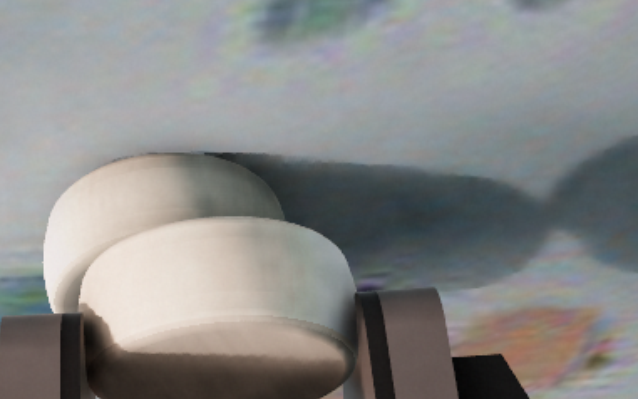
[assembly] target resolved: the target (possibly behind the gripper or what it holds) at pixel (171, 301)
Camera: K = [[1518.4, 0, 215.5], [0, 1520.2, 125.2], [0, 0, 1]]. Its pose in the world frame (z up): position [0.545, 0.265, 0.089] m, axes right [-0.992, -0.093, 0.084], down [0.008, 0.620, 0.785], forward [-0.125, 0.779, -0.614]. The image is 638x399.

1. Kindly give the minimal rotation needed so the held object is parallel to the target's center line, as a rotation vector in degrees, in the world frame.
[7, 0, 0]
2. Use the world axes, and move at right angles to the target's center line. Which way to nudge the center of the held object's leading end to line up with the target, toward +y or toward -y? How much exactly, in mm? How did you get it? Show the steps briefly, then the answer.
Move to the right ≈ -4.3 mm, along [-0.99, -0.13, 0.00]
Move further from the camera ≈ 13.0 mm, along [-0.13, 0.99, 0.00]
y: -4.3 × -0.13 + 13.0 × 0.99 = 13.4 mm
Answer: 13.4 mm +y
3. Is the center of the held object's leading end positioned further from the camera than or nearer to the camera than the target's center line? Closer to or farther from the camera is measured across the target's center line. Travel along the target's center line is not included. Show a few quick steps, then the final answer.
Leading end at [214, 272], target at [171, 301]
Gap along the axis ≈ 5.3 mm
Pushed straight on, it lands at [209, 224]
Its miss has a component of 74.1 px nearer to the camera
Scale that way ≈ 5.72 px/mm
Offset = 74.1 / 5.72 = 13.0 mm
Answer: nearer
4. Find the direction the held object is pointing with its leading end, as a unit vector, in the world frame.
[0.00, -0.13, -0.99]
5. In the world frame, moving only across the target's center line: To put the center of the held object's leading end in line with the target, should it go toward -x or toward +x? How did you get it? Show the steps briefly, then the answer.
Move to the right ≈ -4.3 mm, along [-0.99, -0.13, 0.00]
Move further from the camera ≈ 13.0 mm, along [-0.13, 0.99, 0.00]
x: -4.3 × -0.99 + 13.0 × -0.13 = 2.6 mm
Answer: +x
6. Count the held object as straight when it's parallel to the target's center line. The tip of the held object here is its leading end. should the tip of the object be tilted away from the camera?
yes
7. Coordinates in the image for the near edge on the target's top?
[163, 234]
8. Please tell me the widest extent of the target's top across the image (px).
243
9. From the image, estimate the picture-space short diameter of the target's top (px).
127
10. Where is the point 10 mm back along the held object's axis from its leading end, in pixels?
[223, 377]
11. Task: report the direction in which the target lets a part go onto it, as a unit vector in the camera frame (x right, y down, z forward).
[-0.08, -0.78, 0.61]
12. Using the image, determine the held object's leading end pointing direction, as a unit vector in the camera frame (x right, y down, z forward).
[-0.07, -0.86, 0.51]
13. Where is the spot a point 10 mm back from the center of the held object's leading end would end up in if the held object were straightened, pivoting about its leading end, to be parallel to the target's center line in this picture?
[224, 371]
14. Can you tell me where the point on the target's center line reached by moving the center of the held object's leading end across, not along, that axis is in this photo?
[174, 349]
